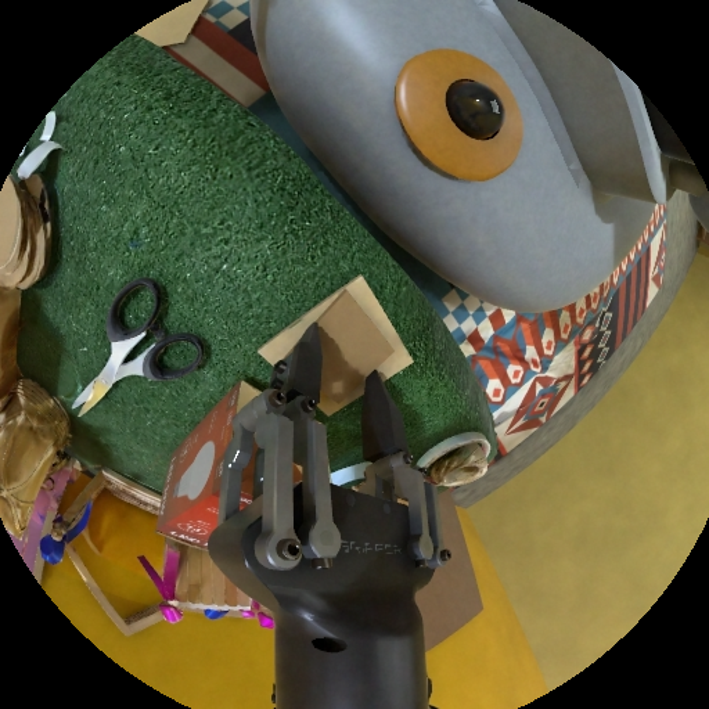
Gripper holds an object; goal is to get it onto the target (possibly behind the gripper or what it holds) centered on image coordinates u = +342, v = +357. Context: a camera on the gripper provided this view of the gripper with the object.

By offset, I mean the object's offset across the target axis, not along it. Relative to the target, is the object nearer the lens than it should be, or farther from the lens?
Nearer

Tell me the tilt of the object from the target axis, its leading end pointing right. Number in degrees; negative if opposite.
-1

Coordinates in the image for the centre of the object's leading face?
(340, 351)

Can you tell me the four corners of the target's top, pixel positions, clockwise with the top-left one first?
(256, 351), (361, 275), (416, 361), (328, 416)

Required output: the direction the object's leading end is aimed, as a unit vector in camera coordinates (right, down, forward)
[-0.23, -0.51, 0.83]

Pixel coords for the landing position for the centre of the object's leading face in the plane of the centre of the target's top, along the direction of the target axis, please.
(340, 349)

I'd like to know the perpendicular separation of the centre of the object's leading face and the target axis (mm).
5.8
